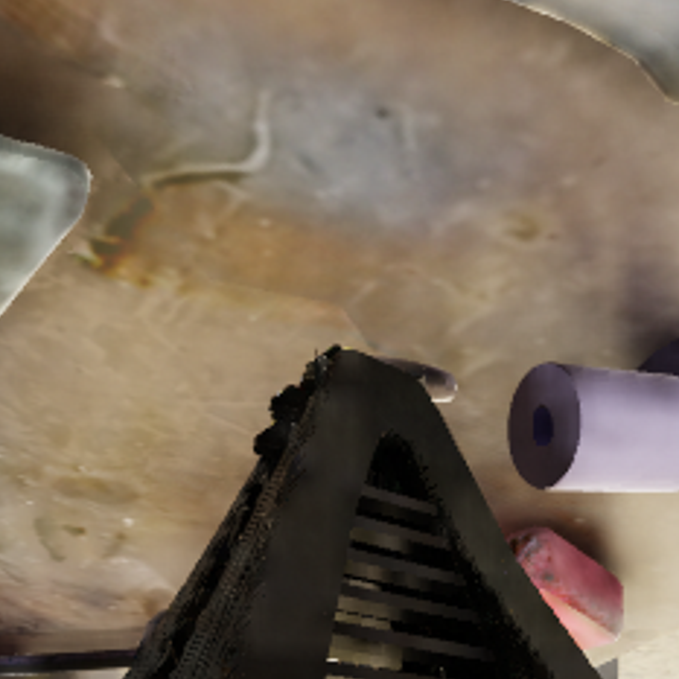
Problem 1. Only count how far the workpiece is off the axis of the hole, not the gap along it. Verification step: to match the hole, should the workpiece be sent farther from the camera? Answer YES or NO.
NO

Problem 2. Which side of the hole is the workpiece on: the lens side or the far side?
the far side

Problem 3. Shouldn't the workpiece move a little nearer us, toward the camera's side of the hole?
Yes

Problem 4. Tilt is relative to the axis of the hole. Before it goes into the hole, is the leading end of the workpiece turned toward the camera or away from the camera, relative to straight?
away

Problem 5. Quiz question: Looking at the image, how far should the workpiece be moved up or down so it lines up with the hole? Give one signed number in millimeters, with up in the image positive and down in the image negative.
-5.4 mm
